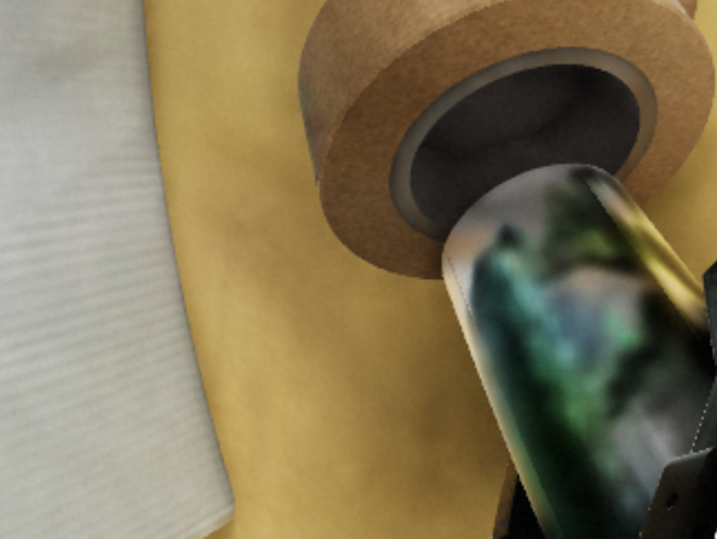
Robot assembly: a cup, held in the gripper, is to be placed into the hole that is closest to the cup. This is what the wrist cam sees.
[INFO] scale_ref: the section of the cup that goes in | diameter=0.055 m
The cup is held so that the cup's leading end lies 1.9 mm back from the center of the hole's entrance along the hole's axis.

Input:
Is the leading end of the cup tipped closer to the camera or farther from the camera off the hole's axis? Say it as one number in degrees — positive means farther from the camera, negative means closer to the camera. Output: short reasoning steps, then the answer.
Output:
If it were straight, the cup would be seen about 57° from end-on
It's seen about 57° from end-on
Its tail end leans 57 - 57 = 0°
Answer: 0
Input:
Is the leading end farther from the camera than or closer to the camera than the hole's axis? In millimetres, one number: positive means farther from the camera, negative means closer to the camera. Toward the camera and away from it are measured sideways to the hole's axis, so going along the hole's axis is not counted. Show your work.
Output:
Leading end at (530, 227), hole at (528, 157)
Gap along the axis ≈ 1.9 mm
Pushed straight in, it lands at (527, 221)
Its miss has a component of 58.1 px farther from the camera
Scale that way ≈ 2.33 px/mm
Offset = 58.1 / 2.33 = 24.9 mm
Answer: +24.9
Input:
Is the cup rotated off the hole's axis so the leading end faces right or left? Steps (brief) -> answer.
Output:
Leading end at (530, 227)
50 mm back along its center line: (619, 387)
If it were straight, that would be at (605, 395)
The difference has a component of 15.5 px right
At about 4.37 px/mm, that's 15.5 / 4.37 = 3.5 mm
Its tail end leans asin(3.5 / 50) = 4° that way, so its leading end points left
Answer: left
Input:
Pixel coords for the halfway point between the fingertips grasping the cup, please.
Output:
(641, 366)
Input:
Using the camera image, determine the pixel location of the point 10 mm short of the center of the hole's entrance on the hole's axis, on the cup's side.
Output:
(543, 189)
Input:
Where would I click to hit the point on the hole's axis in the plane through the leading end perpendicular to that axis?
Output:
(531, 163)
